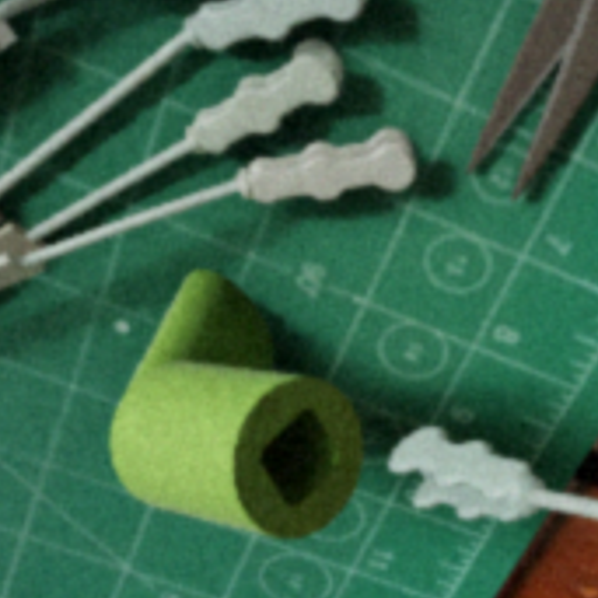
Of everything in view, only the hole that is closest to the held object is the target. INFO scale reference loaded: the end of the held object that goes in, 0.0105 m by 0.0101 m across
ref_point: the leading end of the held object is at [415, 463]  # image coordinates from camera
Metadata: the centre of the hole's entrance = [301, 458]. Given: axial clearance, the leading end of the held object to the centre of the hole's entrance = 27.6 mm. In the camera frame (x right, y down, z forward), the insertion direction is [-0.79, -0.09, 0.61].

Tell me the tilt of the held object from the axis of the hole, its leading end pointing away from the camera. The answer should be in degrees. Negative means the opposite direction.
11.1

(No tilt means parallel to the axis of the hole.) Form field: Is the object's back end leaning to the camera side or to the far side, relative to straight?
The back end leans 11.1° to the camera side.

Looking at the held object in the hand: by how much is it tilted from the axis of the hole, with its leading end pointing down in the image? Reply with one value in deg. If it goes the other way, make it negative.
-4.6

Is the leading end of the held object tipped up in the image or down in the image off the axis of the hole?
Up

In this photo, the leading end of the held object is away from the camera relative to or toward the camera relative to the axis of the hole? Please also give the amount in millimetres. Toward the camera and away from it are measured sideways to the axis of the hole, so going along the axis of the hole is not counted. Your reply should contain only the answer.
Away, 0.3 mm

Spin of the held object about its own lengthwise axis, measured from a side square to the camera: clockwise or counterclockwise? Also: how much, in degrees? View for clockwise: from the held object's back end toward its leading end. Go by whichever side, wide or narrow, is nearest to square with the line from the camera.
Clockwise, 34.2 degrees

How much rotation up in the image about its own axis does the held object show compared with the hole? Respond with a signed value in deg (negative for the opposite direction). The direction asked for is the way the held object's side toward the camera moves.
-0.9
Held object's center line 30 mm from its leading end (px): [526, 500]
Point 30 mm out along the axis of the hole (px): [421, 480]
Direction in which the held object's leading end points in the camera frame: [-0.65, -0.13, 0.75]
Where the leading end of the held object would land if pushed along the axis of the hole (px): [305, 444]
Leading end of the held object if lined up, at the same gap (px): [411, 478]
